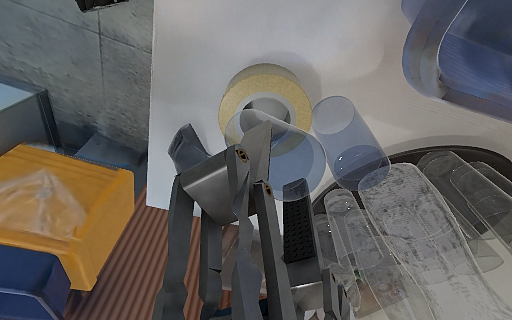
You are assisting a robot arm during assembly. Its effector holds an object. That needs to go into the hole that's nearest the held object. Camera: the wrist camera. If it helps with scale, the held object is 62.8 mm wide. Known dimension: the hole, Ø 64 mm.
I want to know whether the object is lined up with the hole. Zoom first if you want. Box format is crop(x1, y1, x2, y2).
crop(160, 20, 370, 230)
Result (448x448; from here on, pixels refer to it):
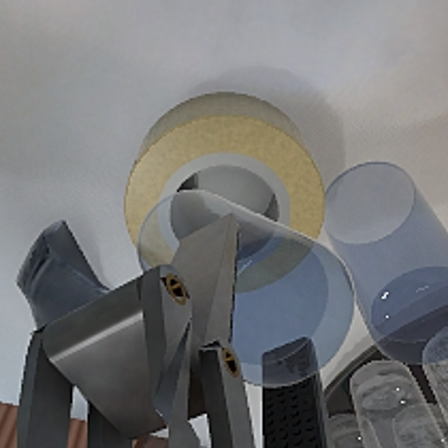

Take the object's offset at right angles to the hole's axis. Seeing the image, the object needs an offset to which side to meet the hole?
The right

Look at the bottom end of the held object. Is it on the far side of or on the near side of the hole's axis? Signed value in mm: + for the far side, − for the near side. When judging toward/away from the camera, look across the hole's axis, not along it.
+8.9

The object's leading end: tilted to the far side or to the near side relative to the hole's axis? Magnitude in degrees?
Far side, 21°

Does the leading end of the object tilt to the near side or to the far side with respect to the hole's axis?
Far side

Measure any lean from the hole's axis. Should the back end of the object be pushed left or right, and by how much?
Left, 18°

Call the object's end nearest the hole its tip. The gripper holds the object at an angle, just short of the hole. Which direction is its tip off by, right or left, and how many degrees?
Left, 18 degrees

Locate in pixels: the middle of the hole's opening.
[223, 217]

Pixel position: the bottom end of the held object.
[191, 245]

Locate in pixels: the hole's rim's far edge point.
[221, 262]

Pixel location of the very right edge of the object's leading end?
[242, 243]

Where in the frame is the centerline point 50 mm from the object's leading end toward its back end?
[219, 266]

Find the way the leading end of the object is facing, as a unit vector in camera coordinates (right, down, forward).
[-0.29, -0.31, 0.91]

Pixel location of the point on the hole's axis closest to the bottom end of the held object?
[224, 233]

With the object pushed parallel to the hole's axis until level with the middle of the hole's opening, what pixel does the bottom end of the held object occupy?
[192, 229]
